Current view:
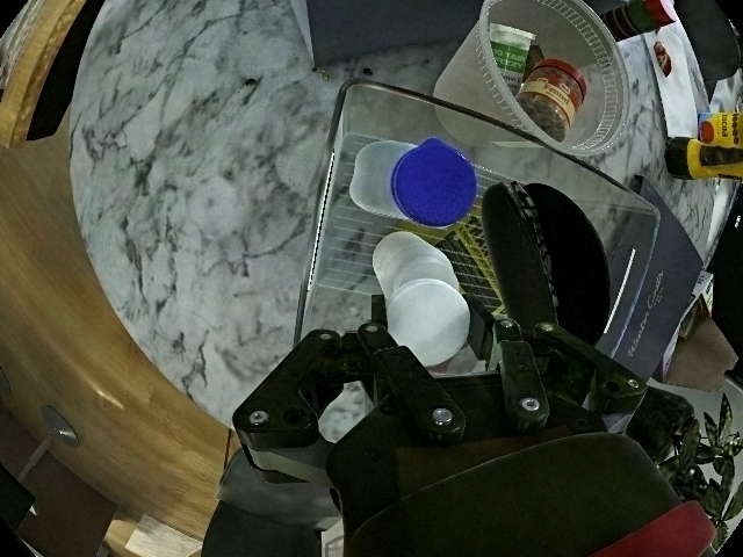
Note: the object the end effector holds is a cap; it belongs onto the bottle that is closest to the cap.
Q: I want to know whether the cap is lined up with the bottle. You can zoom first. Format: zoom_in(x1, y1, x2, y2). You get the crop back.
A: zoom_in(340, 220, 490, 370)
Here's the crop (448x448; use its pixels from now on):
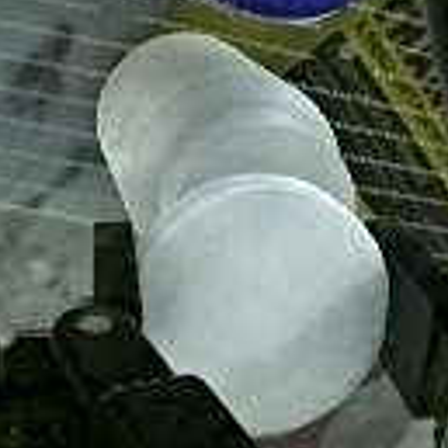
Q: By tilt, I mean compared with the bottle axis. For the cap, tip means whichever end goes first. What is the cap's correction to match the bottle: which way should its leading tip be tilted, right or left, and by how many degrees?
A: Left, 5 degrees
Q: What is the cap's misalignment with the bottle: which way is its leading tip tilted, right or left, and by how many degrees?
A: Right, 5 degrees
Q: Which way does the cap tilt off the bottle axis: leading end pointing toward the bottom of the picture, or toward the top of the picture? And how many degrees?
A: Down, 6 degrees
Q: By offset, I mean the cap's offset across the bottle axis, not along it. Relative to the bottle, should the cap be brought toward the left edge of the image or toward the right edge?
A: It should be brought toward the right edge.
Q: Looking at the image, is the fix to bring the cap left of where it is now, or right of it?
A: The fix is to bring it right.
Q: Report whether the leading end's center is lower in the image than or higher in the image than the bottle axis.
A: Lower
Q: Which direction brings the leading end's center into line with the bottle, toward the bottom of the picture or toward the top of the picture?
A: Up
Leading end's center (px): (251, 296)
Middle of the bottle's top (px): (267, 218)
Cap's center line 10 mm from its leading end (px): (262, 316)
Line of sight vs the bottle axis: 27 degrees
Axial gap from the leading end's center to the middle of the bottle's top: 28 mm
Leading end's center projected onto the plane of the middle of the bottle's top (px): (215, 240)
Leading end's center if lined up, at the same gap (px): (310, 271)
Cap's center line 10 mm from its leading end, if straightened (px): (267, 321)
